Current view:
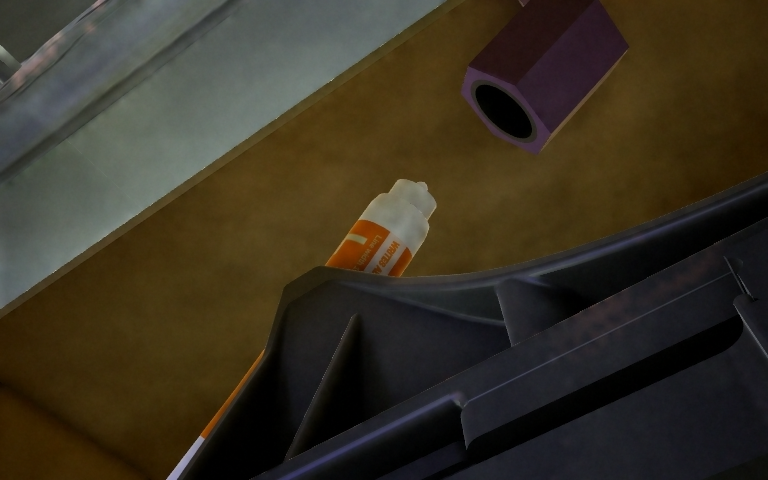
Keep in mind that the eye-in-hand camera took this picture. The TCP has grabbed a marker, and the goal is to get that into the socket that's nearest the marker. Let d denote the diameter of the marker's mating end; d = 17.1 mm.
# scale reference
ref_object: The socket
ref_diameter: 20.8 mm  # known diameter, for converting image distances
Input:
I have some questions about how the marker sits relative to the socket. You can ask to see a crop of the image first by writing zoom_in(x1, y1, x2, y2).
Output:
zoom_in(260, 0, 600, 340)
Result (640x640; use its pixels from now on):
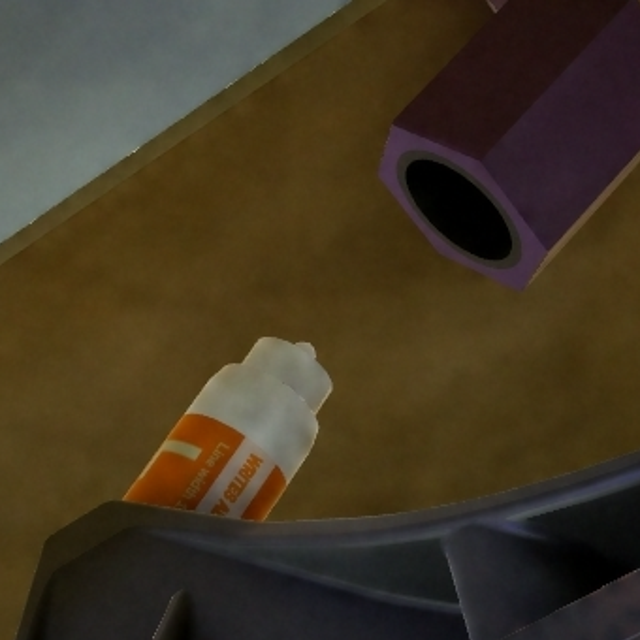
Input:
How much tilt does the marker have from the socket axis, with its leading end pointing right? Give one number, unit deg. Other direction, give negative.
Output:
-7
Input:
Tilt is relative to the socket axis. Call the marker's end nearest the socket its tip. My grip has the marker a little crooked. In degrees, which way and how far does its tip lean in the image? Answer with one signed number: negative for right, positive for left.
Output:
7°
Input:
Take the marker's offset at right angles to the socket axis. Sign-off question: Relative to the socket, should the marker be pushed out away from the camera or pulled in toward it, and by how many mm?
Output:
Out away from the camera, 10.9 mm
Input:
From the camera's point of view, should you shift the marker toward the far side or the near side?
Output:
The far side
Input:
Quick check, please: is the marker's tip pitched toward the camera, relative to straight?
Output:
No
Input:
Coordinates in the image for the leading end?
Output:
(309, 345)
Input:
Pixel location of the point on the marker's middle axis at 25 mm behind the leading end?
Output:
(212, 483)
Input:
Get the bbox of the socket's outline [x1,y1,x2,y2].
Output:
[405, 159, 511, 260]
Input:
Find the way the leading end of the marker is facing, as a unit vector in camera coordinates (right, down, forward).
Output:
[0.54, -0.77, 0.33]
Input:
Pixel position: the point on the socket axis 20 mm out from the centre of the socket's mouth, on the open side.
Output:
(373, 301)
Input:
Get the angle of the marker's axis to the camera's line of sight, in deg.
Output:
65°
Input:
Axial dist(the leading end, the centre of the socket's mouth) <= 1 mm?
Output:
no
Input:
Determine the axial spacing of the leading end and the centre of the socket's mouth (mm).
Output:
35.1 mm
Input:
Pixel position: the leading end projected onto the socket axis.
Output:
(308, 372)
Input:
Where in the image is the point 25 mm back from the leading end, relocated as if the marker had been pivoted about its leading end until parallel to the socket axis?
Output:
(189, 473)
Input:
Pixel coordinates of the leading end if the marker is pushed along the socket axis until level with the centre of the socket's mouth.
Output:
(467, 175)
